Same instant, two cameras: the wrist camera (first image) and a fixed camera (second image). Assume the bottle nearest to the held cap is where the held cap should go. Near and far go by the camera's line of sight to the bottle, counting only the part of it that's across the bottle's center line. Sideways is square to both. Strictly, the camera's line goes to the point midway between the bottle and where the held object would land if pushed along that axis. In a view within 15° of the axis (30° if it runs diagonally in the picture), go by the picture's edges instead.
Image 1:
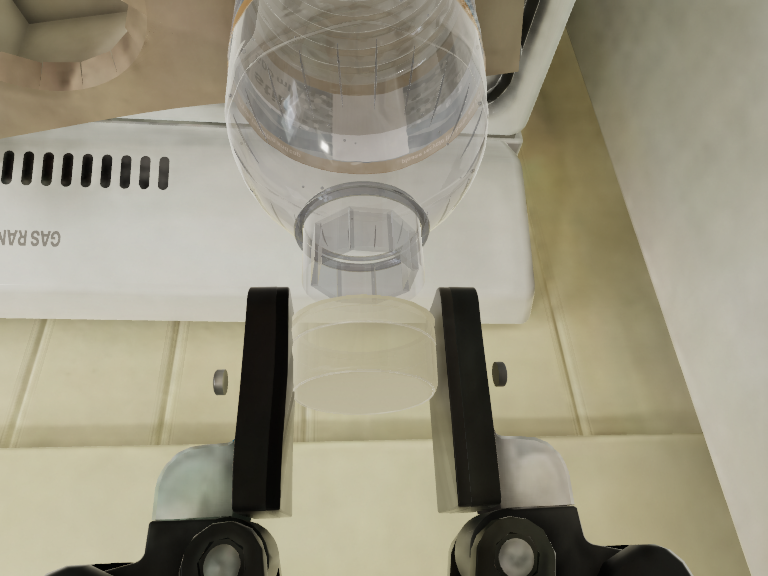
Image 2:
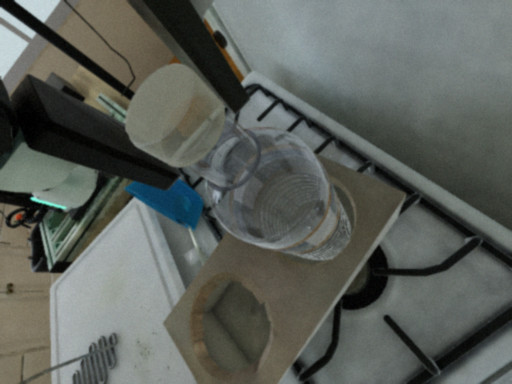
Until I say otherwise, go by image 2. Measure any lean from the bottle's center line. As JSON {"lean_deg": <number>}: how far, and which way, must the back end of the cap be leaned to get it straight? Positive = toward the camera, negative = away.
{"lean_deg": -4}
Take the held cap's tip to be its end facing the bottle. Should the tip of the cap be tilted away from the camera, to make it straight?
No
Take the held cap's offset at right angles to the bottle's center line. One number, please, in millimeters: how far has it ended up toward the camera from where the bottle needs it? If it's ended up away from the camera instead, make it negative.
-0.7 mm
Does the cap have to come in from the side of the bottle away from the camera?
Yes
